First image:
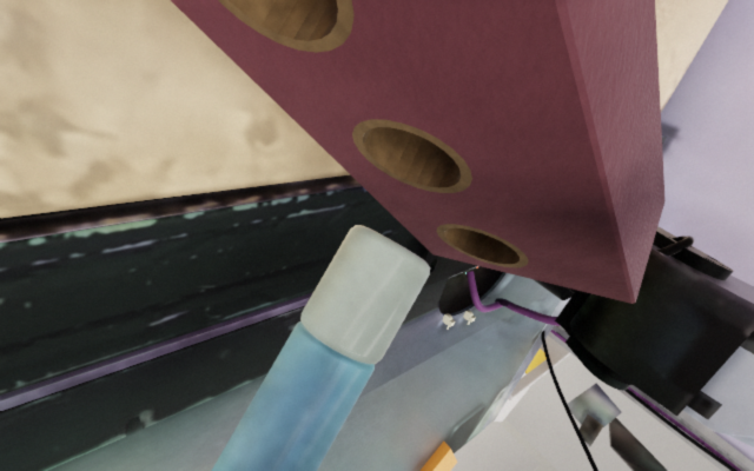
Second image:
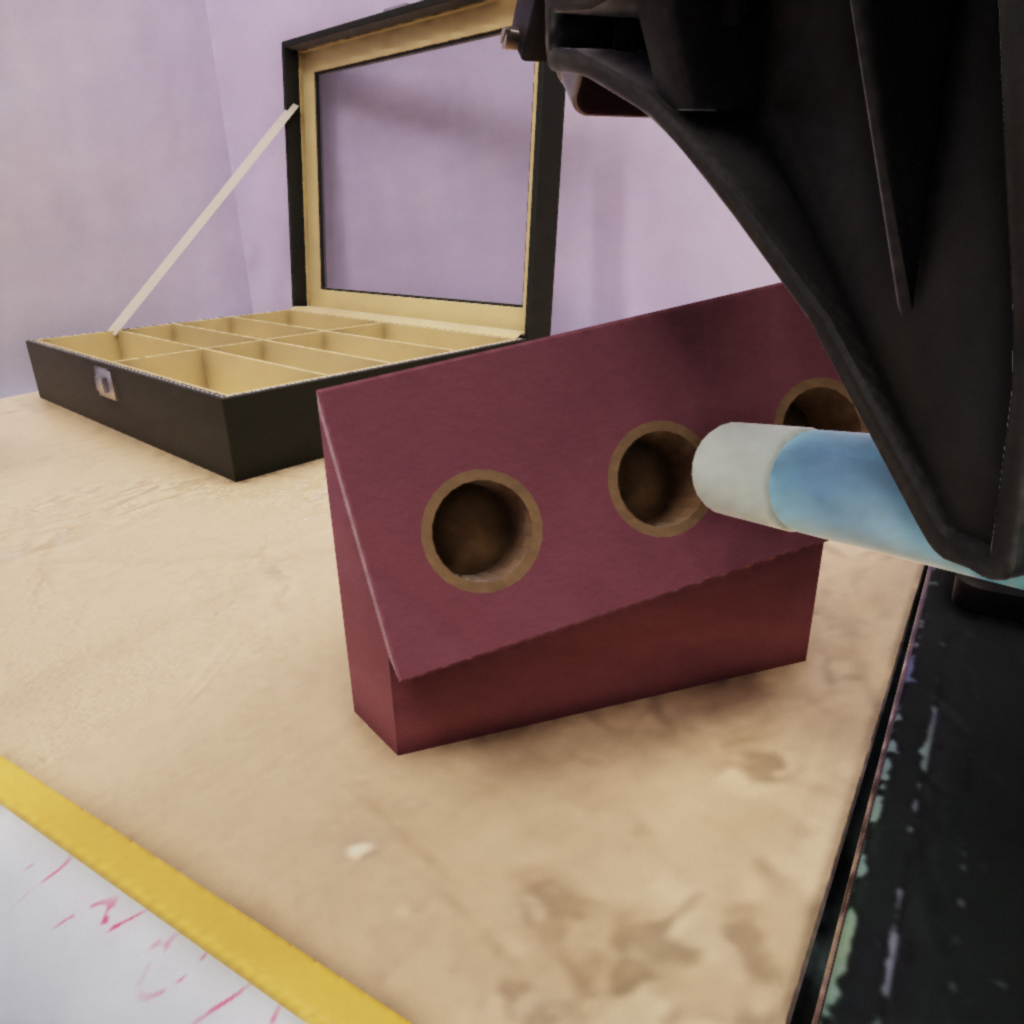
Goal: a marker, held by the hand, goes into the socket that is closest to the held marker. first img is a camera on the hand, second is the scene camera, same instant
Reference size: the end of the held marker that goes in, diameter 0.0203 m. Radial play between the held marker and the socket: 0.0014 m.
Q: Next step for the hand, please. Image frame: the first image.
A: Swing the marker's rear end 5 deg right and 10 deg closer to the camera, pivoting on its leading end. Shift the marker 4 mm left and 6 mm closer to the camera. Then push it straight in.
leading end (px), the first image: [394, 244]
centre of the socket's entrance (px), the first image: [410, 159]
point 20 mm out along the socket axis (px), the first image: [373, 239]
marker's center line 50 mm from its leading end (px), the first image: [280, 442]
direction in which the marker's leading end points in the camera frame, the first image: [0.50, -0.86, 0.06]
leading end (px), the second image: [726, 467]
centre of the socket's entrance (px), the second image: [662, 478]
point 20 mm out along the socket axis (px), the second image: [703, 474]
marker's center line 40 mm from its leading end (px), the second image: [871, 491]
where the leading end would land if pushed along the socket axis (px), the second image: [689, 472]
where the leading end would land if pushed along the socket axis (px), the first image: [424, 177]
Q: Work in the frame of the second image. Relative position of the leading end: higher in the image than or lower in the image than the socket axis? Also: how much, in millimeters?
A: higher, 1 mm
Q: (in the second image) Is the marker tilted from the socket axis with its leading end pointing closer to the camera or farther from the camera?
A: closer
